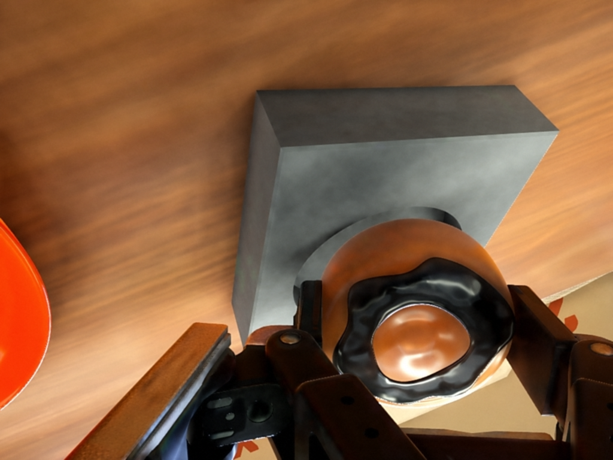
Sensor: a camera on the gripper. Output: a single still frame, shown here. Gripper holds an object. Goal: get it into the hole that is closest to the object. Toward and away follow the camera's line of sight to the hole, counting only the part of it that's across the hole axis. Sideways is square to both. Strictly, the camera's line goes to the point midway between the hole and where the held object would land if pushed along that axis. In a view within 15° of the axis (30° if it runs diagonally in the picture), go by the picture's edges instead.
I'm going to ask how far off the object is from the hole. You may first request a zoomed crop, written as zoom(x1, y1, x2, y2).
zoom(170, 80, 530, 440)
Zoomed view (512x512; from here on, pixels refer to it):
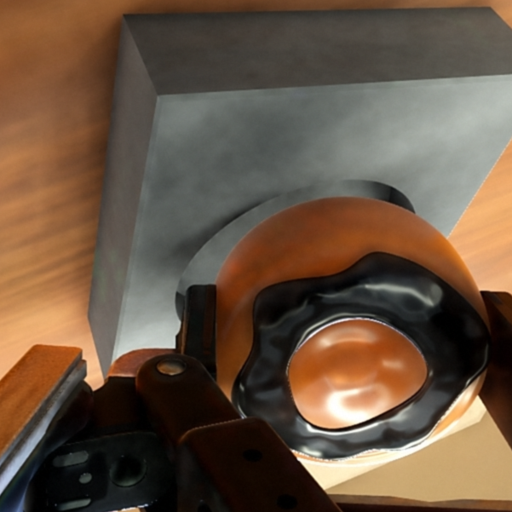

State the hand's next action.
Swing the object's tail end 9° right and 30° to the far side, pivoting on its leading end. Shift the object 4.5 mm left and 4.3 mm to the far side. Then slide it straight in.

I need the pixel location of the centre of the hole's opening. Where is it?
(297, 271)

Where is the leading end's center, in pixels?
(336, 304)

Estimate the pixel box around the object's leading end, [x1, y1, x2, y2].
[213, 193, 462, 401]

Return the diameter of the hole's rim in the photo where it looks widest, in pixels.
259

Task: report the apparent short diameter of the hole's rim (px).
134

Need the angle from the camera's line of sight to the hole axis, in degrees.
59

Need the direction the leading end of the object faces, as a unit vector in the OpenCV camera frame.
[0.04, -0.44, 0.90]

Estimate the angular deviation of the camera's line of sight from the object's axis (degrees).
34

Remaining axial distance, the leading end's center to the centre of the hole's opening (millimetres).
15.3 mm

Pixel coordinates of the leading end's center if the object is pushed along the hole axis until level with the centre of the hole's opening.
(310, 255)

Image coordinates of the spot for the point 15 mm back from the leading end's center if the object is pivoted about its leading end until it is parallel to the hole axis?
(364, 359)
